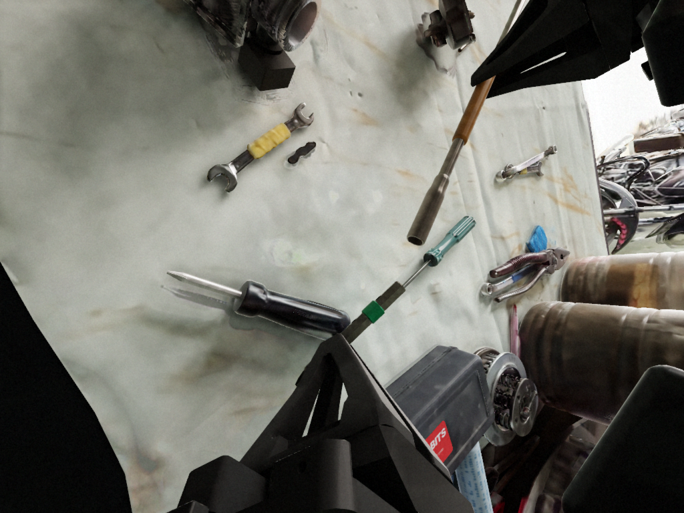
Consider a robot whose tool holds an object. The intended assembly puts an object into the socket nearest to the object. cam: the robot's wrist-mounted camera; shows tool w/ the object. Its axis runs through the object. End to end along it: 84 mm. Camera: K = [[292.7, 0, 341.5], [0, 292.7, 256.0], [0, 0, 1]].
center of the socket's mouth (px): (415, 240)
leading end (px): (400, 285)
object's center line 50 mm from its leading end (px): (340, 343)
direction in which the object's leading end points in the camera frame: [0.74, -0.66, 0.15]
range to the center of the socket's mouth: 19.5 cm
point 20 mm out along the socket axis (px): (403, 267)
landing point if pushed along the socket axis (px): (419, 242)
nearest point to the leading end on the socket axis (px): (396, 283)

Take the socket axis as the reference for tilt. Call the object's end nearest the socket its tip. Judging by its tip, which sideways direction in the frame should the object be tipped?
Left

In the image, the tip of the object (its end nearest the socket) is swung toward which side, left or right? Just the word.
right

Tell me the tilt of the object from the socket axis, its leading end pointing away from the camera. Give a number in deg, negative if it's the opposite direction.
-4

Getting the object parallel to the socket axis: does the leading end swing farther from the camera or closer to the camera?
farther

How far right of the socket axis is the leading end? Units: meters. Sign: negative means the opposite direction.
0.0031

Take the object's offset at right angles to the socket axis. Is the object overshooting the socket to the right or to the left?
right
